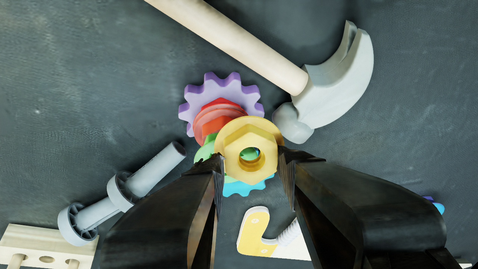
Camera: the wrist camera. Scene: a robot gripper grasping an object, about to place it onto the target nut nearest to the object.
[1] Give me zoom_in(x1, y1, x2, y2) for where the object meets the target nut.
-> zoom_in(140, 50, 320, 230)
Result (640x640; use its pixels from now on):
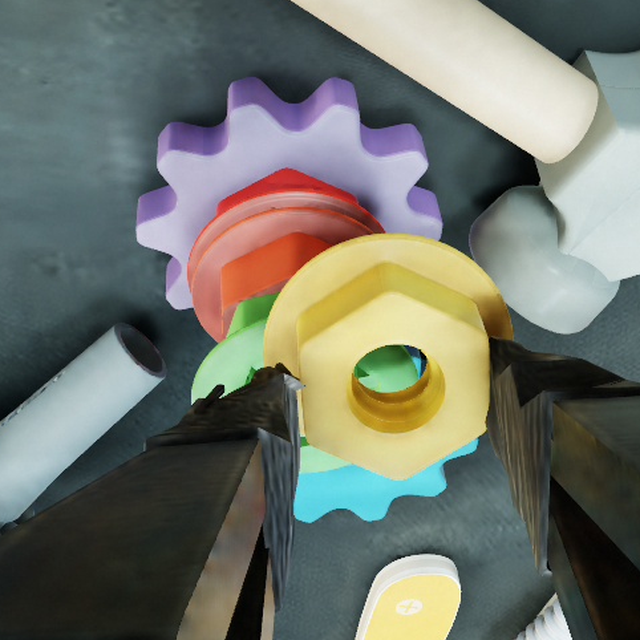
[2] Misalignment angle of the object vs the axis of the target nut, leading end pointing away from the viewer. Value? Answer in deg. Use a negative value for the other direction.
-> 19
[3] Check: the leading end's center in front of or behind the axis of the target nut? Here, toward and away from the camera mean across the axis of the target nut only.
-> In front
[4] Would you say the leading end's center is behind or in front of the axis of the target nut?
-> In front
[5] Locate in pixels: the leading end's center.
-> (387, 349)
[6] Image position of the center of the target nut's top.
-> (306, 402)
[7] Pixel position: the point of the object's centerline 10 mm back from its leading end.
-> (394, 381)
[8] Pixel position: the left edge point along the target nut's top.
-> (192, 417)
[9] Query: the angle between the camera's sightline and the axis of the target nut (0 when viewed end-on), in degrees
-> 47 degrees
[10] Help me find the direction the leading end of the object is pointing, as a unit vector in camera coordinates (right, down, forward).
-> [-0.05, -0.38, 0.92]
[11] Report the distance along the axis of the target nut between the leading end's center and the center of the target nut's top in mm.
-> 7 mm
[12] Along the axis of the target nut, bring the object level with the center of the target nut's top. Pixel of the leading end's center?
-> (382, 317)
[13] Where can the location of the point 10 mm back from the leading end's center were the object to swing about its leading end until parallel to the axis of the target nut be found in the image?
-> (397, 401)
